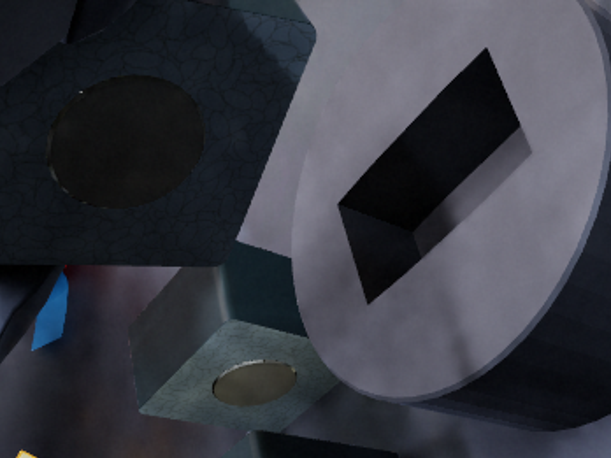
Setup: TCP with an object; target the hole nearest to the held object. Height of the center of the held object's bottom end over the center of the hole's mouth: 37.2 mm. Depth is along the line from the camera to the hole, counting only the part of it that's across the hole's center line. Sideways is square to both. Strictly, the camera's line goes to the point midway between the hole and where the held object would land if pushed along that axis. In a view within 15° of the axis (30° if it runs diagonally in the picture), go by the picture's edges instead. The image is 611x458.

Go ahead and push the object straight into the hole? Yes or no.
No. Swing the object's rear end 14.0° toward the top of the picture, pivoting on its leading end. Turn it 10.0° clockwise, as seen from its rear end. Move the object 1 mm toward the top of the picture and 4 mm away from the viewer. Then guide it straight in.
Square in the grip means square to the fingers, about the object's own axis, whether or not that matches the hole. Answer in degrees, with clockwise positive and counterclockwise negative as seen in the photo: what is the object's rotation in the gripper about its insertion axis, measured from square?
-7.6°
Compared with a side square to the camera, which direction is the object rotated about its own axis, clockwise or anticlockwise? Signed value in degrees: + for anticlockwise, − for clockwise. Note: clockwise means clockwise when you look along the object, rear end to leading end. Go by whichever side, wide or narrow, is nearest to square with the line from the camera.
-32.2
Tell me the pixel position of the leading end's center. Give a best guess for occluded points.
(239, 107)
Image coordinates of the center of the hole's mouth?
(424, 180)
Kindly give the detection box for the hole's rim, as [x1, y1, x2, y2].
[336, 44, 533, 308]
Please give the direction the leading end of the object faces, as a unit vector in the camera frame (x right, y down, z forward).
[0.79, -0.08, 0.61]
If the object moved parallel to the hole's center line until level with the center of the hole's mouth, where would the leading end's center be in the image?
(439, 192)
